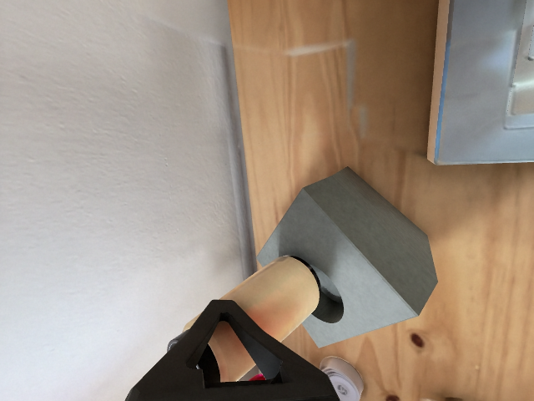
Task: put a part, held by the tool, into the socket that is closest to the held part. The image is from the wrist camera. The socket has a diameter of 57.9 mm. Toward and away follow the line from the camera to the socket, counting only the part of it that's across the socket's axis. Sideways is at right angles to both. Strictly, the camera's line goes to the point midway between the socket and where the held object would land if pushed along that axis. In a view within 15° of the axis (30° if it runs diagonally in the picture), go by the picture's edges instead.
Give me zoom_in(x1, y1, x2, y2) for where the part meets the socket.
zoom_in(110, 151, 360, 401)
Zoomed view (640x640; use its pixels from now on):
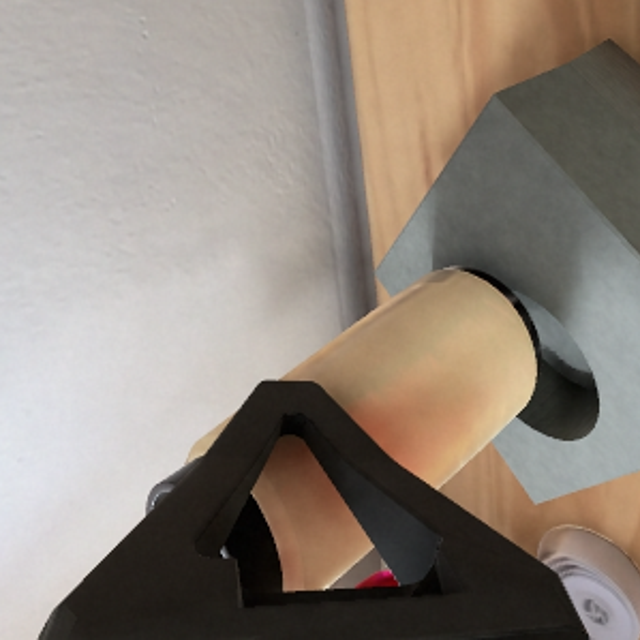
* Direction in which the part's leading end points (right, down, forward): [0.61, -0.14, 0.78]
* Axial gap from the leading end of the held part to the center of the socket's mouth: 0.009 m
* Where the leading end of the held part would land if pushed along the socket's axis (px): [490, 324]
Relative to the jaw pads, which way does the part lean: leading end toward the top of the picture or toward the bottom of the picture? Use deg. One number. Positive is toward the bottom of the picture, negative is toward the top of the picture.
-5.7
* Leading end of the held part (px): [473, 337]
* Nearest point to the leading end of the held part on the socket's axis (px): [508, 377]
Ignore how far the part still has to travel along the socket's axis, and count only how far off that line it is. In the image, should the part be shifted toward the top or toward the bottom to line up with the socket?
Toward the bottom
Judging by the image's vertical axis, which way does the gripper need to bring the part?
Down
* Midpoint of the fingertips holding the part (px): [279, 465]
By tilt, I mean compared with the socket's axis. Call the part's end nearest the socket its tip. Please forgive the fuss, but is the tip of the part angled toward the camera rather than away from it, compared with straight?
No
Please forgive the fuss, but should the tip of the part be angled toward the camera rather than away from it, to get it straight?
Yes
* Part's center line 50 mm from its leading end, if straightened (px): [364, 421]
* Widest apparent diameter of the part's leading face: 156 px
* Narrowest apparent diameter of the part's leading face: 111 px
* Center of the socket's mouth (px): [525, 363]
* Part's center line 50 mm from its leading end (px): [385, 409]
